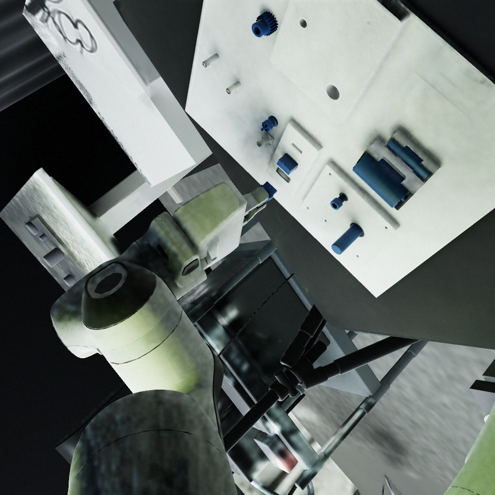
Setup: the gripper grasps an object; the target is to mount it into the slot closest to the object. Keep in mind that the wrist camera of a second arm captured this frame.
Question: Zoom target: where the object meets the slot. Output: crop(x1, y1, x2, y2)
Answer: crop(250, 130, 350, 230)
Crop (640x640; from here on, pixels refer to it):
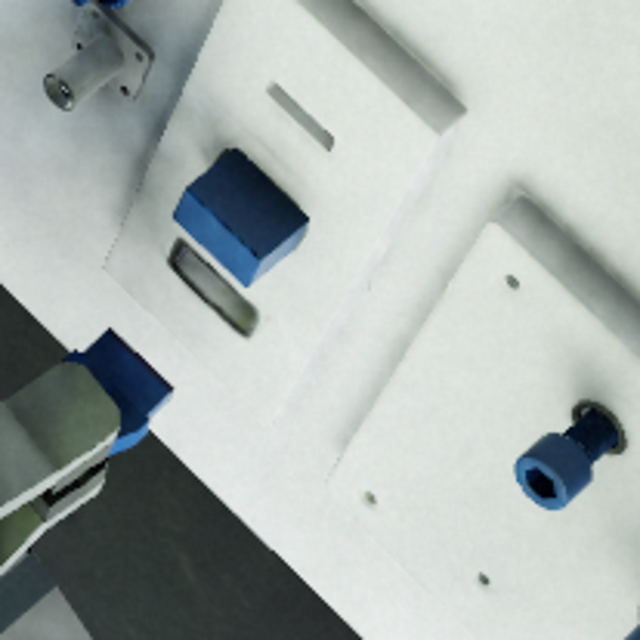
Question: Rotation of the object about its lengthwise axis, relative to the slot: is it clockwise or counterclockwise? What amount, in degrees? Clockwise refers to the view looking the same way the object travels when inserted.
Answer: 0 degrees
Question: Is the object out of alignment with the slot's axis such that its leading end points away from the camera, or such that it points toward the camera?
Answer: toward
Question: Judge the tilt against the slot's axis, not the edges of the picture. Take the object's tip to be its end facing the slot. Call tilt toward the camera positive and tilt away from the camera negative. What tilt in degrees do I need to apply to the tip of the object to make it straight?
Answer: -11°
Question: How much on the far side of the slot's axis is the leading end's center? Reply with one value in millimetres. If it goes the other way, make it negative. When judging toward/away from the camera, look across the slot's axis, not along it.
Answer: 1.4
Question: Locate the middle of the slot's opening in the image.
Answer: (213,288)
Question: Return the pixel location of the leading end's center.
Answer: (140,362)
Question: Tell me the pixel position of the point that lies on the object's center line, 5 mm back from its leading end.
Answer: (123,379)
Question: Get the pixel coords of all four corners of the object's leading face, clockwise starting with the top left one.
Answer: (109,326), (175,388), (171,398), (106,337)
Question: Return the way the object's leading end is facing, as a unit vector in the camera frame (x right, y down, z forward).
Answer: [0.70, -0.68, 0.21]
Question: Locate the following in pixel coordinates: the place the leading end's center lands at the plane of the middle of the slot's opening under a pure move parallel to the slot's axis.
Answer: (217,298)
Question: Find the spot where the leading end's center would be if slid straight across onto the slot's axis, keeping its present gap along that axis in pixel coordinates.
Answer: (136,352)
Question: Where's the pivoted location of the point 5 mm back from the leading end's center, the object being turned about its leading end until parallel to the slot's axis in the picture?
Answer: (124,376)
